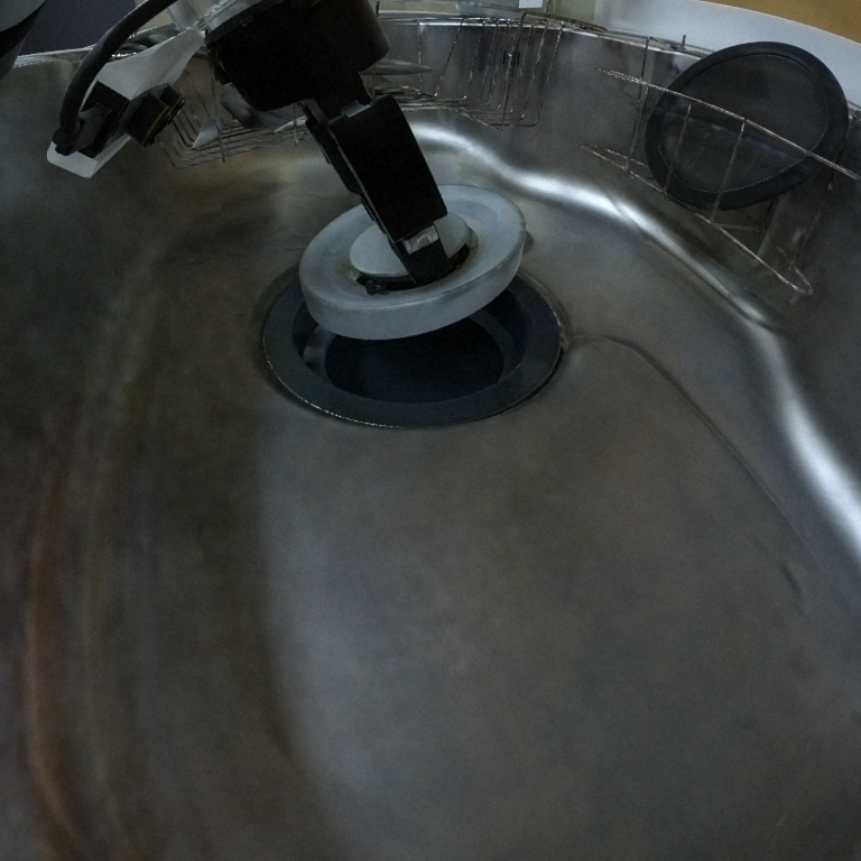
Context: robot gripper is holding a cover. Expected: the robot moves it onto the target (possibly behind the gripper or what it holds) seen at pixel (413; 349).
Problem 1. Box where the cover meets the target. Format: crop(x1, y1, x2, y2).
crop(160, 110, 570, 520)
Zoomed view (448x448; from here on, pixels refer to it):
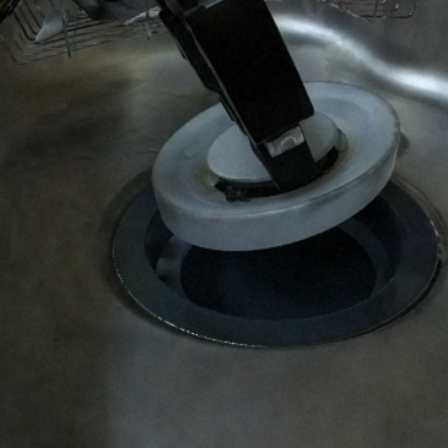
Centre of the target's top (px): (277, 261)
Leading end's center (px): (272, 163)
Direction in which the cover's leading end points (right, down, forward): [0.21, 0.54, 0.81]
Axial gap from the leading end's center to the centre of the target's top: 52 mm
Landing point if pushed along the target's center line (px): (272, 233)
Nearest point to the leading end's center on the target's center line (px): (278, 188)

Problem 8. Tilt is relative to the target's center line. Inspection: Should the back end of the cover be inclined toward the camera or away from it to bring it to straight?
The back end should be inclined 5.9° away from the camera.

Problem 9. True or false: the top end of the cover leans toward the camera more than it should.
True

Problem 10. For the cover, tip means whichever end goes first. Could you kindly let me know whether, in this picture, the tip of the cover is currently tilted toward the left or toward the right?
The tip is tilted toward the right.

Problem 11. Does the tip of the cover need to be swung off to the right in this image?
No.

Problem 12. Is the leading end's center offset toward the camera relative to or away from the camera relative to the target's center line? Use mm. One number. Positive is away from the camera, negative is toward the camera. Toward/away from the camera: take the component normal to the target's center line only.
29

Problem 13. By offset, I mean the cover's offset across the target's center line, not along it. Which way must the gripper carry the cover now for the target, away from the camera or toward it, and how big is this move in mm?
Toward the camera, 29 mm.
